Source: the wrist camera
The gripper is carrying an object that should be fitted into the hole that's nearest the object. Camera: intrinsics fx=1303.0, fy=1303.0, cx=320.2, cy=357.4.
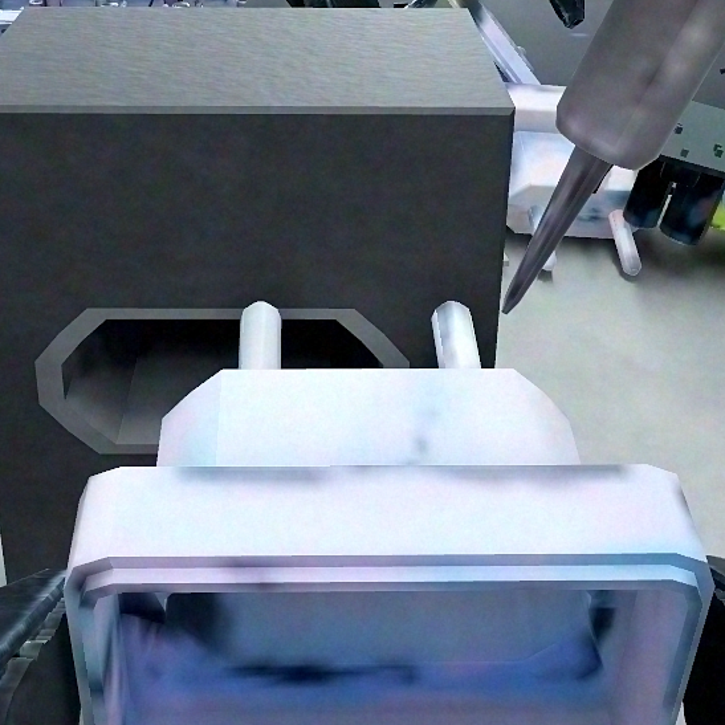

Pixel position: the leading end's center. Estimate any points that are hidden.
[355, 309]
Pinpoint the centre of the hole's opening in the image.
[223, 383]
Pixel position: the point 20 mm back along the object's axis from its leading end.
[365, 441]
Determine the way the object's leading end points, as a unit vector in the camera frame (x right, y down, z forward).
[-0.02, -0.61, 0.79]
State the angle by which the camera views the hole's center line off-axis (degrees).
29
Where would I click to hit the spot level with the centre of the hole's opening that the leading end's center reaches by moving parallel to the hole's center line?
[351, 255]
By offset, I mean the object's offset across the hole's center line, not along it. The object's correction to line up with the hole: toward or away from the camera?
Away
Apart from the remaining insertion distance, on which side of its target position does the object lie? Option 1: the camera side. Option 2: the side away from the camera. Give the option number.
1
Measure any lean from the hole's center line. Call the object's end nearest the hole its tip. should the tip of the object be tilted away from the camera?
yes
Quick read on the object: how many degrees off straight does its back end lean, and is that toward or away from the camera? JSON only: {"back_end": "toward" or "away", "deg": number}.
{"back_end": "away", "deg": 10}
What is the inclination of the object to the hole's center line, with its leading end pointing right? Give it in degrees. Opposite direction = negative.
-1
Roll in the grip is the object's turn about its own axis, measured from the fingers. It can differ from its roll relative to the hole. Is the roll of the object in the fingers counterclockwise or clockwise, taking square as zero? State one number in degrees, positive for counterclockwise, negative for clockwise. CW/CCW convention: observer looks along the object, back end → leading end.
2
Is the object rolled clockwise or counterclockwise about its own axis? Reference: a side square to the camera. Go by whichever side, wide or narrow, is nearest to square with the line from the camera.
Clockwise
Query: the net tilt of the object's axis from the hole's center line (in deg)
10
